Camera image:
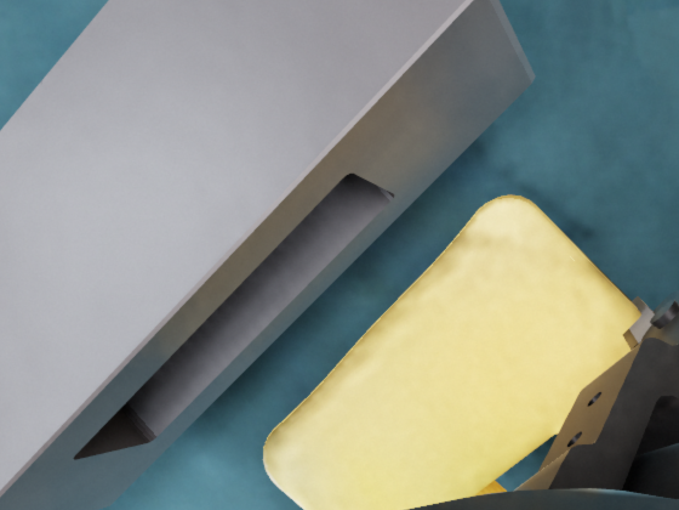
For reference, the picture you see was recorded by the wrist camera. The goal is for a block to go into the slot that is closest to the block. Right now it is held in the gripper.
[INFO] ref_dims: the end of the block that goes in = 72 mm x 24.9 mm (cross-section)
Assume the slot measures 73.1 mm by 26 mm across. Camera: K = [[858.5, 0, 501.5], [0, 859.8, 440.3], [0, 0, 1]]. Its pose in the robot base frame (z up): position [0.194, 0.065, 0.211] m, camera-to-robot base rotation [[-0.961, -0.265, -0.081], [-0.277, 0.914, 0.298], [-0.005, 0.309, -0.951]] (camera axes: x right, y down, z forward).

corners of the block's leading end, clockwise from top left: [490, 191], [496, 190], [290, 415], [254, 449]

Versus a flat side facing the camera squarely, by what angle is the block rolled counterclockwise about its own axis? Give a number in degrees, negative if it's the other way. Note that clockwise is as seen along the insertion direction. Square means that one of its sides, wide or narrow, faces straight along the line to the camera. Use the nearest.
+13
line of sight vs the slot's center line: 72 deg

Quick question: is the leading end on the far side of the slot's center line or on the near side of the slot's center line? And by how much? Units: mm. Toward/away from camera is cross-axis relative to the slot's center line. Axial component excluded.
far side, 6.1 mm

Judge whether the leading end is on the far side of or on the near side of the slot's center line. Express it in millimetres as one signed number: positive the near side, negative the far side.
-6.1
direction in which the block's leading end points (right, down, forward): [-0.72, -0.67, -0.17]

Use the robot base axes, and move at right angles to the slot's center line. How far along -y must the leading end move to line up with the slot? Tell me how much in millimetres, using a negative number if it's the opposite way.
-14.3

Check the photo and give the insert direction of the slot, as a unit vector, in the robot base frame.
[0.83, -0.50, -0.25]

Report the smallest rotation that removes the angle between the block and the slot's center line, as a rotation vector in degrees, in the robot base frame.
[5, 11, -3]

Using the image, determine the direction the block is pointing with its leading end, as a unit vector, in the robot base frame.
[0.88, -0.46, -0.04]

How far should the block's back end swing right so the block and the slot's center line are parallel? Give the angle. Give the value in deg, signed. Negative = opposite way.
-7

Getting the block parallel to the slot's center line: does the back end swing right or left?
left
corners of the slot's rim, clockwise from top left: [349, 171], [396, 195], [152, 442], [69, 461]

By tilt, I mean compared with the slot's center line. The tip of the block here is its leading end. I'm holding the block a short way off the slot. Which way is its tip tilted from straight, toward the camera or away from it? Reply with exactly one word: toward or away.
toward

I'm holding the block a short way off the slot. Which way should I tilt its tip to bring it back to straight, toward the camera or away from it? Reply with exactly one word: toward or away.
away
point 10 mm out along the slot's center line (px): [273, 364]
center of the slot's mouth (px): [238, 324]
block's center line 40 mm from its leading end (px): [525, 453]
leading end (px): [378, 316]
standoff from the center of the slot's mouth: 14.6 mm
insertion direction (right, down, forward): [-0.66, -0.75, 0.02]
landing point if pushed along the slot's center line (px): [329, 260]
